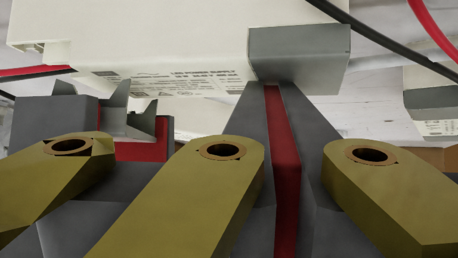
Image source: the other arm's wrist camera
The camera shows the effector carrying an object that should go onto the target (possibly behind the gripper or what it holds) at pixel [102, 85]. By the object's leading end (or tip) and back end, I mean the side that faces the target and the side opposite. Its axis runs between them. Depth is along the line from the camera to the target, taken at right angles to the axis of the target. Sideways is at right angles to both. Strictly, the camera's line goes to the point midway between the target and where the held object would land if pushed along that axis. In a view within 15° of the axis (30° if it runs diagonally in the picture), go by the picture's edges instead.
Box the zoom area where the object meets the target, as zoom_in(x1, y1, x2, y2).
zoom_in(40, 10, 200, 170)
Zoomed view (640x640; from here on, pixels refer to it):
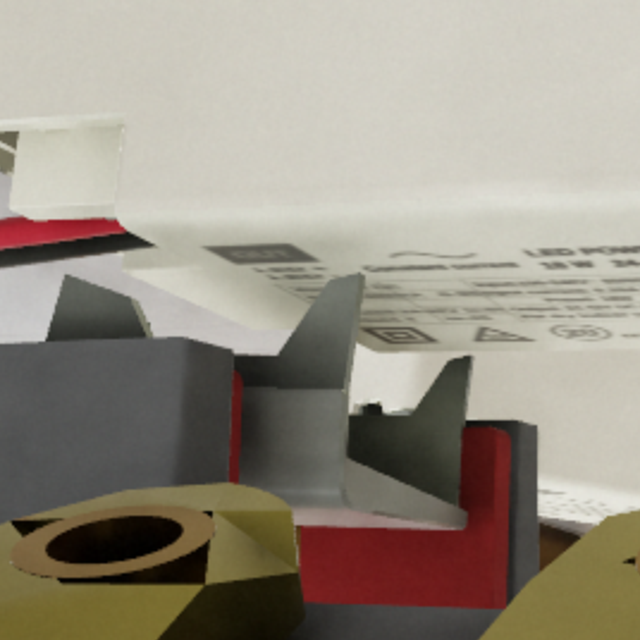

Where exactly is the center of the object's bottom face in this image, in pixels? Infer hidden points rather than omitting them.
(299, 317)

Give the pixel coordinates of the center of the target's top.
(249, 302)

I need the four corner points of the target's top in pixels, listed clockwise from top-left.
(114, 270), (245, 266), (367, 329), (252, 331)

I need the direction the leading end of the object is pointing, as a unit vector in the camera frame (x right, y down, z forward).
[0.03, -1.00, 0.08]

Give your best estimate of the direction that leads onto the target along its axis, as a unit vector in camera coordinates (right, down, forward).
[0.05, -0.99, 0.15]

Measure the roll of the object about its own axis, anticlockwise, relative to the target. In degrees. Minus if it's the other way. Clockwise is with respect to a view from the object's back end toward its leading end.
-12

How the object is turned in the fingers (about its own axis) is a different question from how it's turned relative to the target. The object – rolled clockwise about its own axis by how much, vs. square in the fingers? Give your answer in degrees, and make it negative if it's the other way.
13

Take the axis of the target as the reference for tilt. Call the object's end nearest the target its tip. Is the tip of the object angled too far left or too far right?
Too far left

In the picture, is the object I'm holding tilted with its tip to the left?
Yes

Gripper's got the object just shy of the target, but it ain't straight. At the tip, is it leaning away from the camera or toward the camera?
Toward

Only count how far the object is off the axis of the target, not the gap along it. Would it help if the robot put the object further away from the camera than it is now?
Yes

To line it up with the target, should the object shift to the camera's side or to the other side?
the other side

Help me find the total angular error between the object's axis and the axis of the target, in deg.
4°
